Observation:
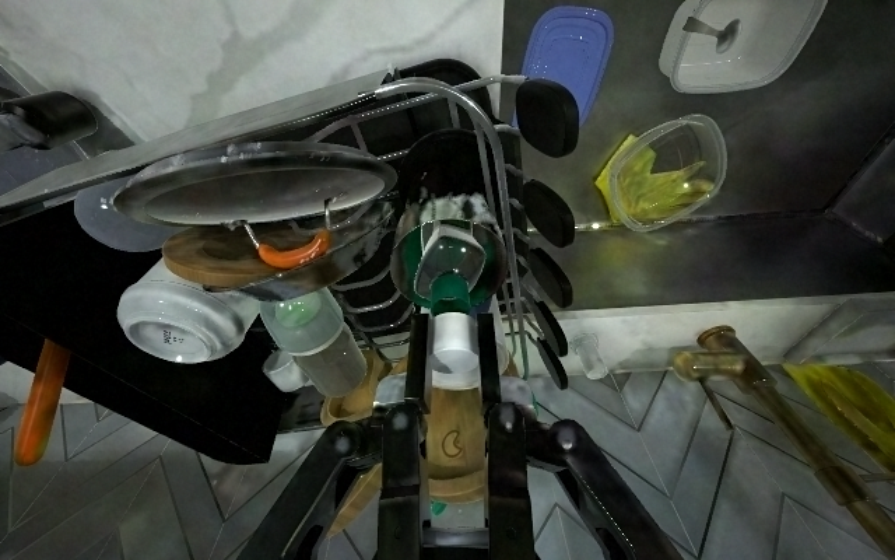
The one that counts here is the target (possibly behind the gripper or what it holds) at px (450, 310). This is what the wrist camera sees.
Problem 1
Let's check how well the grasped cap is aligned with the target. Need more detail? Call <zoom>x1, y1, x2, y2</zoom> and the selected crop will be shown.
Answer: <zoom>390, 250, 530, 390</zoom>
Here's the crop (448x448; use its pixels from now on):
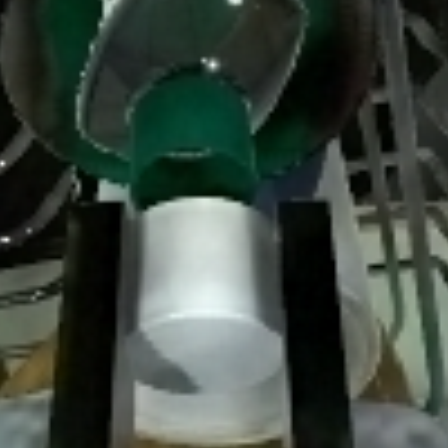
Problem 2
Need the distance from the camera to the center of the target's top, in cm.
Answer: 15.6 cm
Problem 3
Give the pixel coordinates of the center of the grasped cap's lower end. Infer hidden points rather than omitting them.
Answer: (199, 244)
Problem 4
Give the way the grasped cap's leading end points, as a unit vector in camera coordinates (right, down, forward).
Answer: [-0.01, -0.74, 0.67]
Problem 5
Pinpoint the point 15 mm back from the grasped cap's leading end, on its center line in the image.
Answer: (202, 337)
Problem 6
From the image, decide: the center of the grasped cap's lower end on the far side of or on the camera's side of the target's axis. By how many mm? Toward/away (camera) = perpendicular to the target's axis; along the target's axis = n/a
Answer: camera's side, 2.7 mm
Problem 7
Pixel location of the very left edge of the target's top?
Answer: (129, 193)
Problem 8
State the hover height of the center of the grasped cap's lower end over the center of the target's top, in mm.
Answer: 13.1 mm
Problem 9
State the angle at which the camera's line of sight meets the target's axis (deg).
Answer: 47 degrees
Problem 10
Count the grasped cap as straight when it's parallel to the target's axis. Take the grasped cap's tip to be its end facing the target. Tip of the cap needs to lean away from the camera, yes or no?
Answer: Yes
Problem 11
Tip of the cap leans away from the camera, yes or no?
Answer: No
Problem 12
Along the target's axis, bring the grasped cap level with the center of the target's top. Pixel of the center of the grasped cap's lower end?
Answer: (195, 178)
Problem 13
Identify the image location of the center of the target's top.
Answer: (193, 190)
